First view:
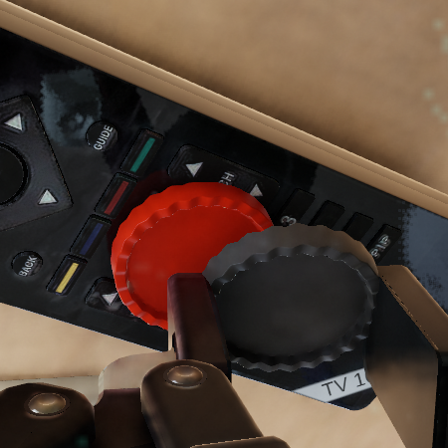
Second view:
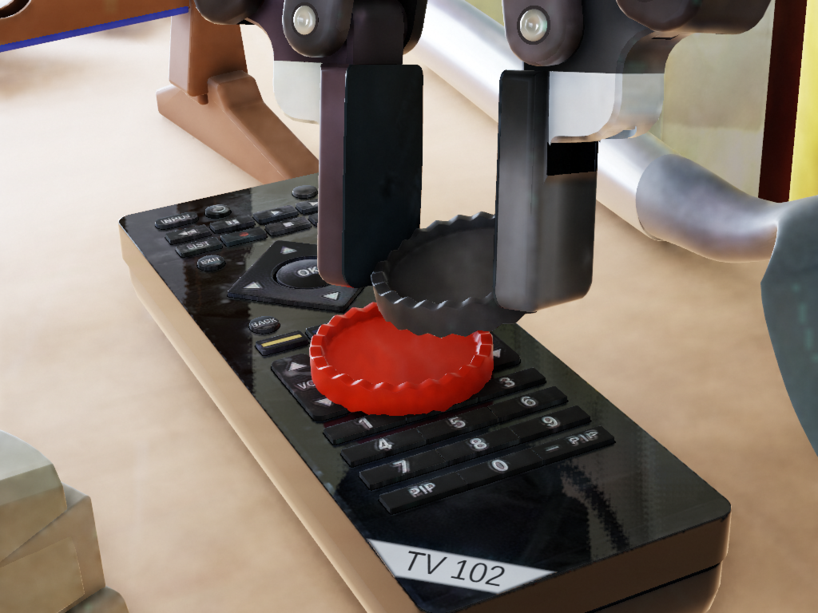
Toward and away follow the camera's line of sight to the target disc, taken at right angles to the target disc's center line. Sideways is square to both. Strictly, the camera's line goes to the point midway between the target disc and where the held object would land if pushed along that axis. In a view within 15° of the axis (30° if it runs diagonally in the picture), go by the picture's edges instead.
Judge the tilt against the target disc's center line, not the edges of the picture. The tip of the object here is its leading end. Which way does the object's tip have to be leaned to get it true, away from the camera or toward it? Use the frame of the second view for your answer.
Toward

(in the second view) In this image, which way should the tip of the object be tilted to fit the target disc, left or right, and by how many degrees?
Left, 10 degrees

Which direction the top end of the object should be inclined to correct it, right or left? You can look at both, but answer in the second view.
It should be inclined to the right.

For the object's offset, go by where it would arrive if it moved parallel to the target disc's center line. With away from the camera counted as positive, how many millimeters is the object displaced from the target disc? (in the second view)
-4.5 mm

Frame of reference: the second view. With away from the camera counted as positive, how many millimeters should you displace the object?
4.5 mm

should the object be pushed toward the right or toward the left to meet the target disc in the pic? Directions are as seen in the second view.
toward the left

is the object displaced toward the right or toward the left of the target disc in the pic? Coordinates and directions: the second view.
toward the right

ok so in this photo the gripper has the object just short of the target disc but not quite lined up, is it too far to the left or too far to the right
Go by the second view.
too far to the right
